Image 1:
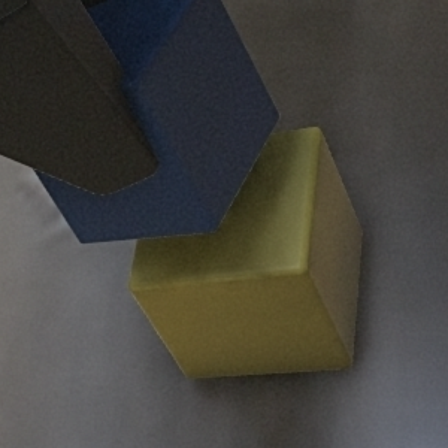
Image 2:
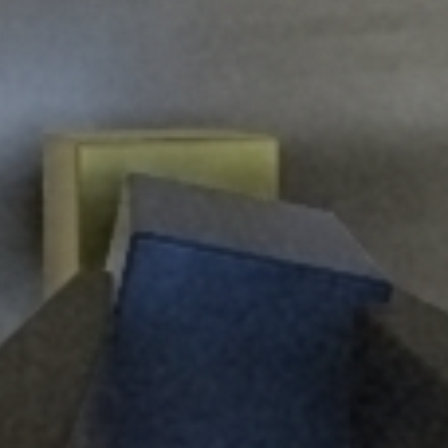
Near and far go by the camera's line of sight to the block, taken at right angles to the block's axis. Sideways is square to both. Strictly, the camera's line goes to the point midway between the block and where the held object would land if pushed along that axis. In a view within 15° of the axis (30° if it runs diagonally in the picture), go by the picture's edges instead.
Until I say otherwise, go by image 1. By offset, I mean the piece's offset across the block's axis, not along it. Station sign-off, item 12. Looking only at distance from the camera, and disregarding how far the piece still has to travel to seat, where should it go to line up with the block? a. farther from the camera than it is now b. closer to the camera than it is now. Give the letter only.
b
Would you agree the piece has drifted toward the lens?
No
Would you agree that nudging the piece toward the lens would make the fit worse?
No
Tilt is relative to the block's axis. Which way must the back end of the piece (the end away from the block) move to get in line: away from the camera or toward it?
Toward it
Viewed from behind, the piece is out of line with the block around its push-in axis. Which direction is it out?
Clockwise
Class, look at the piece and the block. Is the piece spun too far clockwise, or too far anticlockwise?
clockwise
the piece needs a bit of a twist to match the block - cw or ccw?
ccw
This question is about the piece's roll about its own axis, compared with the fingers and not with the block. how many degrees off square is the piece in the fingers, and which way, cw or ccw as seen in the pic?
13° cw
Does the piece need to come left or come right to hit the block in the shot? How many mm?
Right, 3.8 mm
